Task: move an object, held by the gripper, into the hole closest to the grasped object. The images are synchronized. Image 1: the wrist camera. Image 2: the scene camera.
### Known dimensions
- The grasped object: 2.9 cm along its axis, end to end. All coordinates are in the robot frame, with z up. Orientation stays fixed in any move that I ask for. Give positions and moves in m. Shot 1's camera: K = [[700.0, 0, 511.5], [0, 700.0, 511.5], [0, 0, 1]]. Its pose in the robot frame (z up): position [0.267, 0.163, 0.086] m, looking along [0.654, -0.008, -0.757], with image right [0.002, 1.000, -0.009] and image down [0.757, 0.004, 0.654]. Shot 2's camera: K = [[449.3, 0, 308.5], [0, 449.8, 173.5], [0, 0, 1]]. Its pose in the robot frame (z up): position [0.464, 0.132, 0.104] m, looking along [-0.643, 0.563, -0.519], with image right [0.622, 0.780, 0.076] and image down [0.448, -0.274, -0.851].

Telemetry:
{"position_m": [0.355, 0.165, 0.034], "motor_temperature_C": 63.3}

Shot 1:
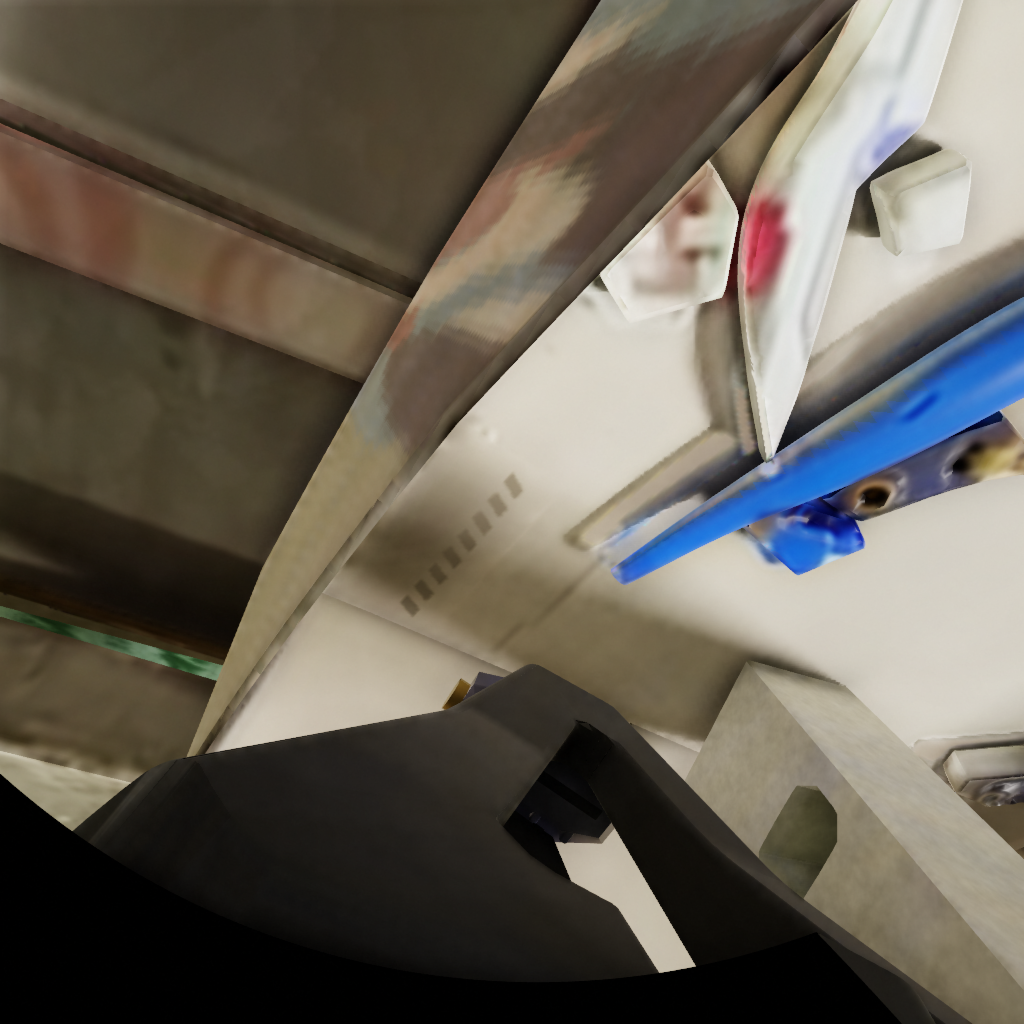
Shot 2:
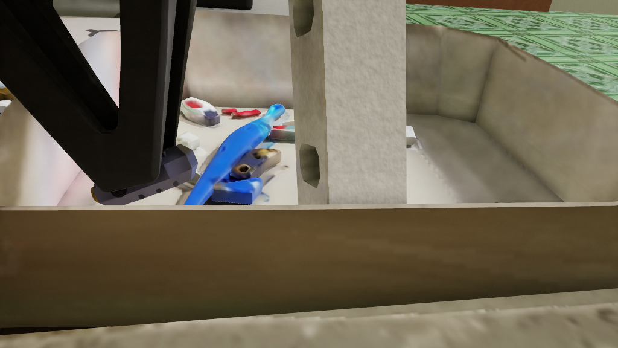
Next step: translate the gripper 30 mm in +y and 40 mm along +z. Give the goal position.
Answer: [0.355, 0.195, 0.074]
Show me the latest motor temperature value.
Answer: 63.3 C
